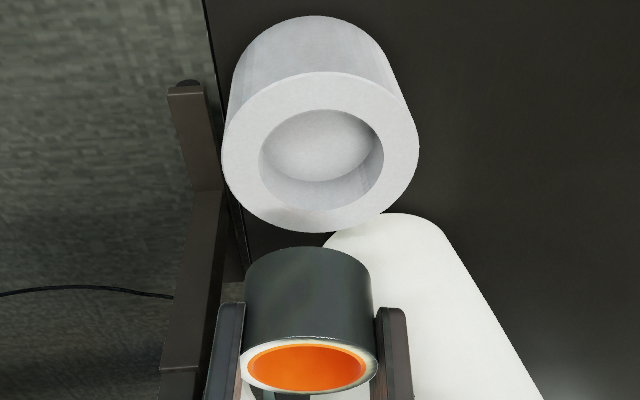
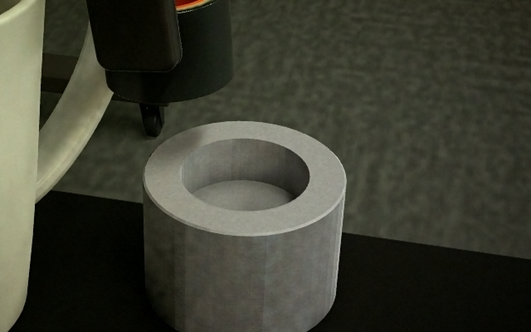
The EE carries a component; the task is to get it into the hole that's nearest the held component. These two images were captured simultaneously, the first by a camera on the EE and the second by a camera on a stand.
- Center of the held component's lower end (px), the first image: (307, 283)
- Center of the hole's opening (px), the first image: (321, 164)
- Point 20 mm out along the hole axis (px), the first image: (327, 210)
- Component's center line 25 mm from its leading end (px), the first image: (306, 369)
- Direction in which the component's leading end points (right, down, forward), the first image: [-0.01, -0.74, 0.67]
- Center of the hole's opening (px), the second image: (244, 173)
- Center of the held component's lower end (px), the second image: (170, 75)
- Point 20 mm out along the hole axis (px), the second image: (247, 112)
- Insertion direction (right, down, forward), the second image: [-0.04, 0.83, 0.55]
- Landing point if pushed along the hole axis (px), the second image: (171, 150)
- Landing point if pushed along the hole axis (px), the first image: (304, 222)
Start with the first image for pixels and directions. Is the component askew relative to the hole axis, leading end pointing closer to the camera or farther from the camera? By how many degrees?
Closer, 6 degrees
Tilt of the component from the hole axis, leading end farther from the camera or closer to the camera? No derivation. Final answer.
Closer
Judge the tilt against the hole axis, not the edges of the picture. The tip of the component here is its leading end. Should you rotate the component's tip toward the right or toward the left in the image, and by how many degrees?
Toward the left, 4°
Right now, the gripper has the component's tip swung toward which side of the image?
Right
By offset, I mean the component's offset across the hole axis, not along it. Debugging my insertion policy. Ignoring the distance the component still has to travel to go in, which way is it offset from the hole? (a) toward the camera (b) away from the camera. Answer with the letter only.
b
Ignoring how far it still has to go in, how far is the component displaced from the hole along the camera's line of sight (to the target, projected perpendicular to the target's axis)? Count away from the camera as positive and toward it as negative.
+23 mm
